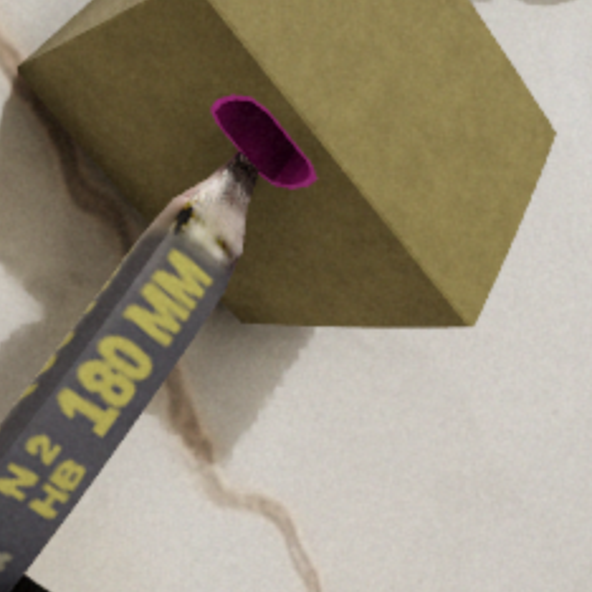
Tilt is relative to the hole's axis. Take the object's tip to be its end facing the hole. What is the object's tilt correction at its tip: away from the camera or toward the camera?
The tip needs 1.6° away from the camera.
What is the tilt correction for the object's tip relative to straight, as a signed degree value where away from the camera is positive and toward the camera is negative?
+1.6°
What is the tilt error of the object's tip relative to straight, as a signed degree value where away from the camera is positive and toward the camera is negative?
-1.6°
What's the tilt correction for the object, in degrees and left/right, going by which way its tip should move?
4.0° right
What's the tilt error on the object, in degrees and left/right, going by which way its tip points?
4.0° left
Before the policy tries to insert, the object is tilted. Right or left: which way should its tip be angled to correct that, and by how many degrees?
Right, 4.0 degrees
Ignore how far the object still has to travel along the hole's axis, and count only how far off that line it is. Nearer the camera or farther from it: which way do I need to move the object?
Nearer the camera.
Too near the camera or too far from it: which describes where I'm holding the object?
Too far from it.
